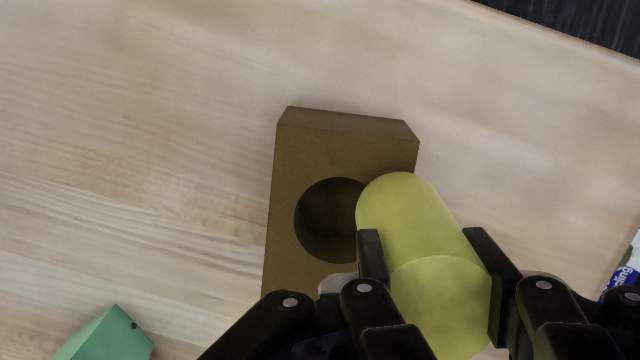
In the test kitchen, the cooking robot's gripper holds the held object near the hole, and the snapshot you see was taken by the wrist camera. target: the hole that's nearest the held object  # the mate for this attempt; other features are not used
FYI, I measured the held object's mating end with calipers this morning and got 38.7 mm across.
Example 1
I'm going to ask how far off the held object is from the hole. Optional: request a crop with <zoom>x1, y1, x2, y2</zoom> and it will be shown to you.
<zoom>280, 40, 600, 360</zoom>
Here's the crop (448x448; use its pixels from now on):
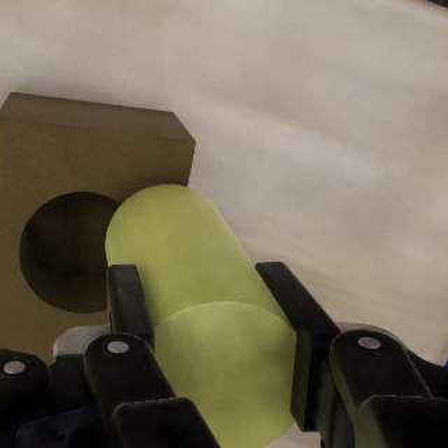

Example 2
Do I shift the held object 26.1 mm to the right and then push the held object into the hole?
No. That move goes the wrong way. Shift the held object 26.1 mm to the left. Then slide it straight in.

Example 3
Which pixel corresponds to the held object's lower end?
(165, 242)

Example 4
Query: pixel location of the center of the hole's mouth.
(82, 254)

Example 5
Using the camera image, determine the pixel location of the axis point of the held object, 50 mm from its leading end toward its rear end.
(194, 322)

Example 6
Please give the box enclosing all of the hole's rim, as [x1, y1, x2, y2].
[18, 191, 147, 313]

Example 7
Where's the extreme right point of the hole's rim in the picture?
(148, 242)

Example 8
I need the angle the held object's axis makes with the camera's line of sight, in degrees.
24°

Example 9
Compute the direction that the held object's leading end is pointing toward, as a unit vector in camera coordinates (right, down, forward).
[0.02, -0.31, 0.95]

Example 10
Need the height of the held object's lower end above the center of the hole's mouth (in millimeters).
3.3 mm

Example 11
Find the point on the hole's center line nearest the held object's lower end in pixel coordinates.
(83, 258)

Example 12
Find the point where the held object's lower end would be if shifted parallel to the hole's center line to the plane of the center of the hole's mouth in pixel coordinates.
(163, 239)
